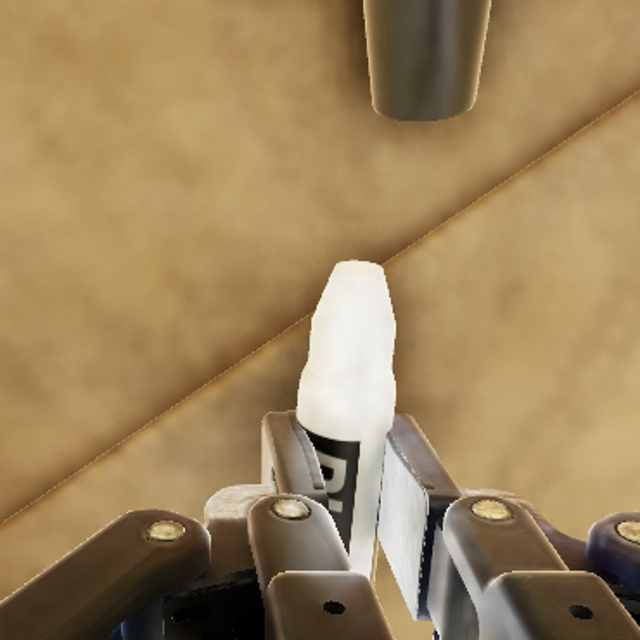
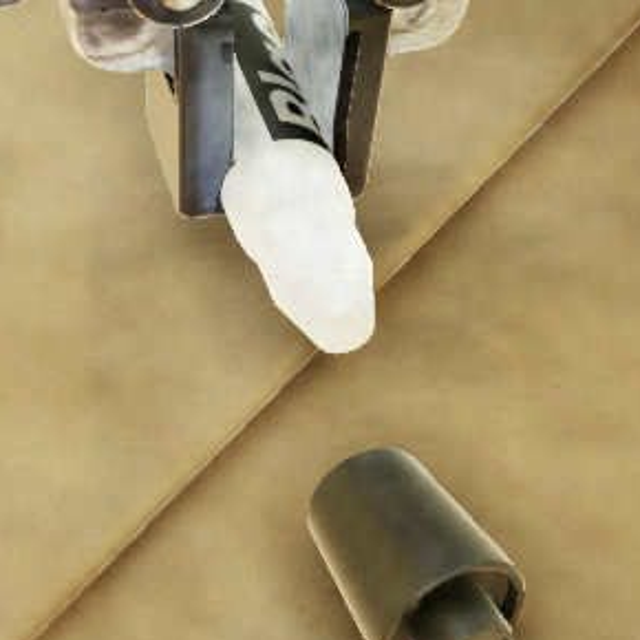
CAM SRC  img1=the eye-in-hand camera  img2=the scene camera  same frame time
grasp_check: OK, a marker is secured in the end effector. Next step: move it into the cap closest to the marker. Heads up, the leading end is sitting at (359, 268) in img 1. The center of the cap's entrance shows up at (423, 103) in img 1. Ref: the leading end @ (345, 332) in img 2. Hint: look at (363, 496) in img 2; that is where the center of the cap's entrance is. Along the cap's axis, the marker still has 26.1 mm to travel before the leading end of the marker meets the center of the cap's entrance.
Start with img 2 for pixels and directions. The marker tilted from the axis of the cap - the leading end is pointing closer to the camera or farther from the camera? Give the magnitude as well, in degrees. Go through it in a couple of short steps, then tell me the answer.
Leading end at (345, 332)
50 mm back along its center line: (238, 90)
If it were straight, that would be at (197, 141)
The difference has a component of 23.4 px closer to the camera
At about 5.73 px/mm, that's 23.4 / 5.73 = 4.1 mm
Its rear end leans asin(4.1 / 50) = 5° that way, so its leading end points farther from the camera
So: 5 degrees farther
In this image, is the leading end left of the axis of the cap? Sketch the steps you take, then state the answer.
Leading end at (345, 332), cap at (363, 496)
Gap along the axis ≈ 26.1 mm
Pushed straight in, it lands at (440, 456)
Its miss has a component of 85.7 px right
Scale that way ≈ 8.19 px/mm
Offset = 85.7 / 8.19 = 10.5 mm
So: No
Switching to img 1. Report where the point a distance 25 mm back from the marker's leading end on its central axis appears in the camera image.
(346, 400)
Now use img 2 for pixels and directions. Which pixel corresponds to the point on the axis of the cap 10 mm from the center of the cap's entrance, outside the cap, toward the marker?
(327, 444)
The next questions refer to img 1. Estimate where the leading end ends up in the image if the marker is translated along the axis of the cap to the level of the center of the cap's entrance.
(357, 116)
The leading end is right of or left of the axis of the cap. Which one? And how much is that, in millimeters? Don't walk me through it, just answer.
9.8 mm left
